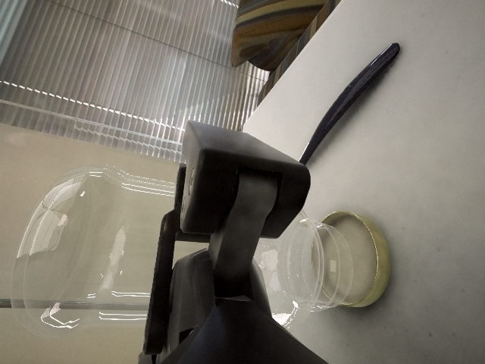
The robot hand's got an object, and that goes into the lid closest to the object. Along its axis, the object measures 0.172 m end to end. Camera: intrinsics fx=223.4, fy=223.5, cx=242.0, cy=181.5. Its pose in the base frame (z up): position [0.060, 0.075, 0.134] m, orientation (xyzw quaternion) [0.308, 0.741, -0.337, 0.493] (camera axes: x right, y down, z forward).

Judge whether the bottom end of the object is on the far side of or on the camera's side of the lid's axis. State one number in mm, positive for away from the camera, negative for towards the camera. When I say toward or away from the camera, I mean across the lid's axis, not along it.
9.9
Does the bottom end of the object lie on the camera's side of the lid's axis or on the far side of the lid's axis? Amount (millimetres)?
9.9 mm to the far side
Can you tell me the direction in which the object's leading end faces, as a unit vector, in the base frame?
[-0.01, -0.01, -1.00]
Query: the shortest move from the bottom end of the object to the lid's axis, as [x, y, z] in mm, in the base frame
[-12.1, 0.9, 0.0]
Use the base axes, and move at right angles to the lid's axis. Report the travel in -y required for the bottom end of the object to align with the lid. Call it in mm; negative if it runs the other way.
-0.9
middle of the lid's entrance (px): (338, 255)
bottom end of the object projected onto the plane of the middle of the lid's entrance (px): (329, 264)
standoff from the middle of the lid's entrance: 4.9 mm
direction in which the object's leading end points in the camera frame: [0.94, 0.19, 0.29]
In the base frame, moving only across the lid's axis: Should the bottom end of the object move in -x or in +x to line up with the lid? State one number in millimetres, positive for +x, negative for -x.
-12.1
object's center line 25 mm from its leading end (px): (295, 260)
